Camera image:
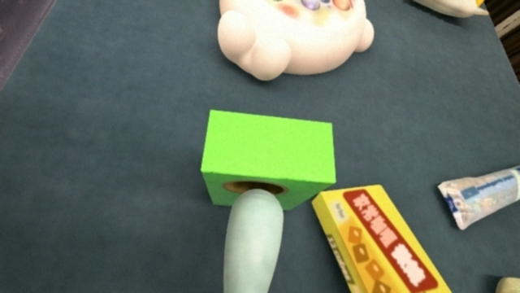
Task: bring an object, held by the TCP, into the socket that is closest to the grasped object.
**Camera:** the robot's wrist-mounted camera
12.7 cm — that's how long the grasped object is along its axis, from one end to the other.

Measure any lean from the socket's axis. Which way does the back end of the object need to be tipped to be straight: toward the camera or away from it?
The back end needs to be tipped away from the camera.

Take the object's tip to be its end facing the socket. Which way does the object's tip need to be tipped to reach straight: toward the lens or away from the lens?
Toward the lens, by 8°.

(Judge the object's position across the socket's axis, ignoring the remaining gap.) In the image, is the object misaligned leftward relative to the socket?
No

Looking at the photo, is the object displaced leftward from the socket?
No

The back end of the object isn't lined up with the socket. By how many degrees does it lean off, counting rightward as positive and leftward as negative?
-6°
